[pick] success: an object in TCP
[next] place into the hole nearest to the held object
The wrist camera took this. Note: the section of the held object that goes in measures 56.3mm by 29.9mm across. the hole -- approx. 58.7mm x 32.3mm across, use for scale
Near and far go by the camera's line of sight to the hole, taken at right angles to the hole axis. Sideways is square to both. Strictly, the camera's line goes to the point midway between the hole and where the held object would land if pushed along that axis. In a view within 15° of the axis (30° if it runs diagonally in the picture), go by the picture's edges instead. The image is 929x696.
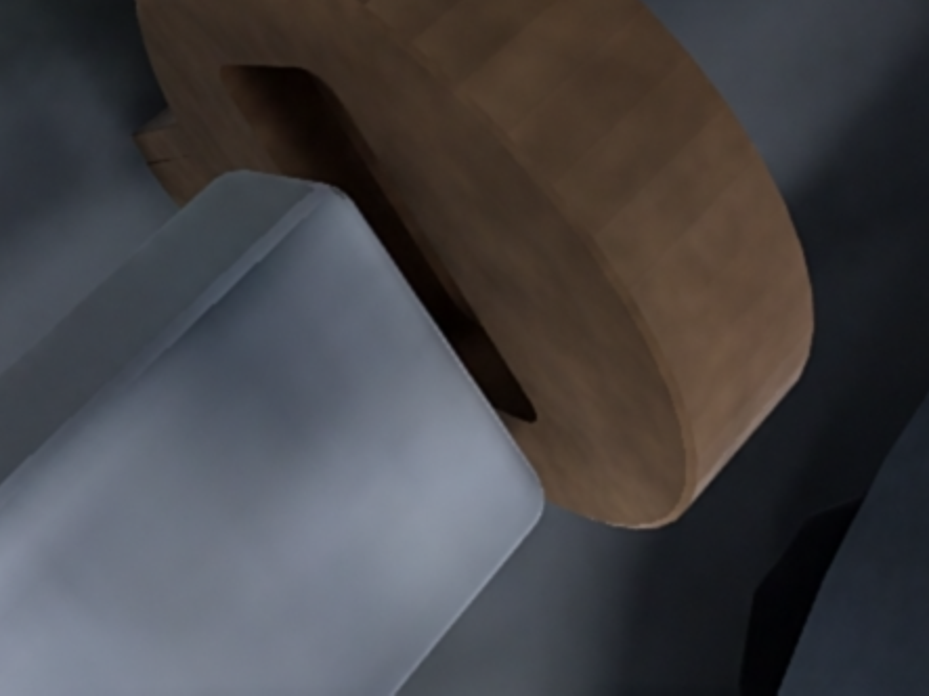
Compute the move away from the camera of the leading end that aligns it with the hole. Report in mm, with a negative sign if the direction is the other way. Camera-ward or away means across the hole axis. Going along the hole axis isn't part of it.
0

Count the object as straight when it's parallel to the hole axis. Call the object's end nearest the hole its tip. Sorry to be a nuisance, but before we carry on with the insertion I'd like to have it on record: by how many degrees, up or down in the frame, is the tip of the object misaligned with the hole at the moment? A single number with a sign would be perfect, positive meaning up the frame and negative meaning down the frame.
+2.3°

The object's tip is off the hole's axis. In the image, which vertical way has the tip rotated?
Up

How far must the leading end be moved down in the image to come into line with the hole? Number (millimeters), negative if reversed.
-10

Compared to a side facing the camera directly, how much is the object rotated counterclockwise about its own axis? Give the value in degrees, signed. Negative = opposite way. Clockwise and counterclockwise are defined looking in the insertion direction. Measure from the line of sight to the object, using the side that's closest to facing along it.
-32.4

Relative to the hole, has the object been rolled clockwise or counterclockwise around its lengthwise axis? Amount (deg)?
clockwise, 0.6°

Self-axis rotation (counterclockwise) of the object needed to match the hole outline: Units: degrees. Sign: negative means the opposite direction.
0.6

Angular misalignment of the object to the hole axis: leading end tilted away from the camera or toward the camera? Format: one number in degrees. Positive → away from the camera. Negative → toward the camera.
1.2

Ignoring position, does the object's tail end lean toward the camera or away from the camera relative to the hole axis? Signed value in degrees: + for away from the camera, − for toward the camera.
-1.2
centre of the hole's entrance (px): [373, 241]
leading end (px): [396, 324]
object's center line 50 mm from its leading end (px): [112, 621]
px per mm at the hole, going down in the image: 7.6
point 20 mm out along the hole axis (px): [264, 341]
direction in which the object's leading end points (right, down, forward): [0.70, -0.62, 0.36]
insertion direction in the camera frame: [0.73, -0.60, 0.33]
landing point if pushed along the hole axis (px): [425, 296]
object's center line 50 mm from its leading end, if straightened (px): [100, 607]
